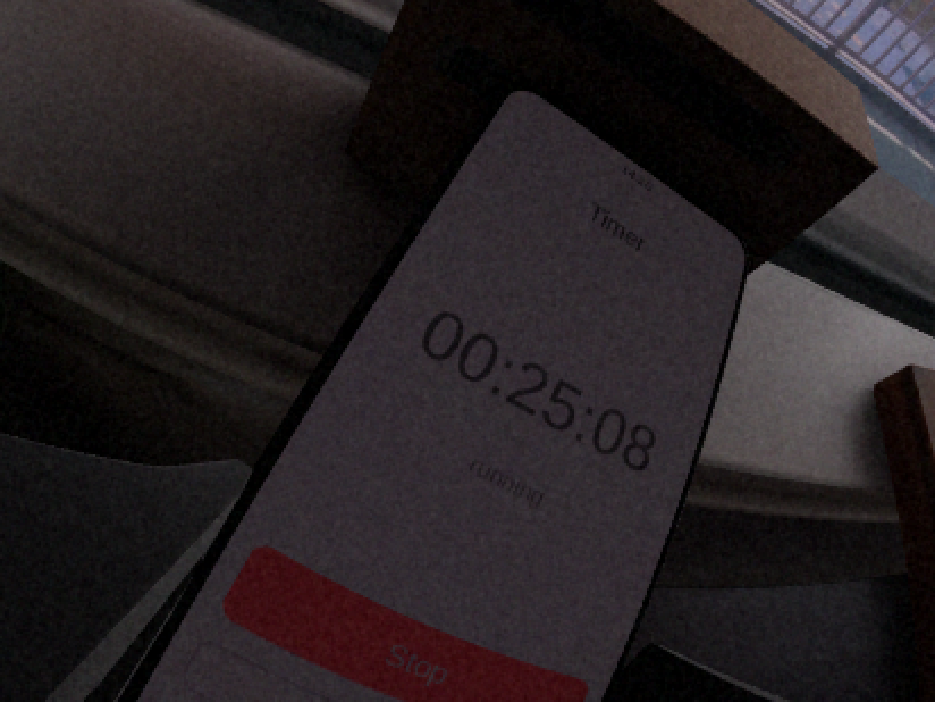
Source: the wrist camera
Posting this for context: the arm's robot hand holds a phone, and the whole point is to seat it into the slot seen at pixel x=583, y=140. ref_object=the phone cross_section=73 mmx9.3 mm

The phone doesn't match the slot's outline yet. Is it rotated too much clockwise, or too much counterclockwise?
It's rotated too much clockwise.
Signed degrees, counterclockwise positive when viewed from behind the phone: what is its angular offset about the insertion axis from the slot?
-3
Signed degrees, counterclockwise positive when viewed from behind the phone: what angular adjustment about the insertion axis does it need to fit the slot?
+3
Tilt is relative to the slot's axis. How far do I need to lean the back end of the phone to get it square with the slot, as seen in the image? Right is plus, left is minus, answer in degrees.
3°
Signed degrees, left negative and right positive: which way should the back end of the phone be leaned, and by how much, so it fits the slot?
+3°
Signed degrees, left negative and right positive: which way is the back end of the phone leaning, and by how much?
-3°
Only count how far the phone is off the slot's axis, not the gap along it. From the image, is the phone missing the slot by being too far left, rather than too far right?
No
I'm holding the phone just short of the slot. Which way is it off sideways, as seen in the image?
Right.
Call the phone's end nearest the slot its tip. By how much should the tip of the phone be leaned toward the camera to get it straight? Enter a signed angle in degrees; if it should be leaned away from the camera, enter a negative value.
-10°
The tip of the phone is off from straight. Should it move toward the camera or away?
away
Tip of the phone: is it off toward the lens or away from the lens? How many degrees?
Toward the lens, 10°
